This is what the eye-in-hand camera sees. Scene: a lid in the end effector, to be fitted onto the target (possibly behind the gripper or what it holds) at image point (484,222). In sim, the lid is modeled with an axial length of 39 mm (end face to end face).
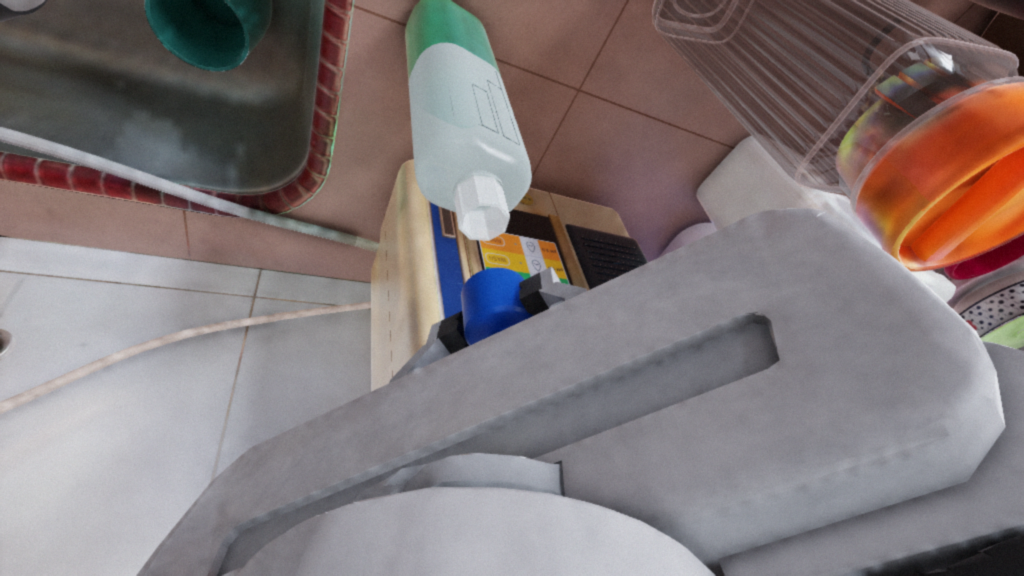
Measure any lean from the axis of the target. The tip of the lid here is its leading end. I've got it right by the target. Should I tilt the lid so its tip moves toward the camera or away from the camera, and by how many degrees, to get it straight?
Tip toward the camera, 10°
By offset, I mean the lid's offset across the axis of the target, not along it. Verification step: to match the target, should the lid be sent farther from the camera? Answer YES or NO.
NO
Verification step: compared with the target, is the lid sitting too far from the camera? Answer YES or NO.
YES
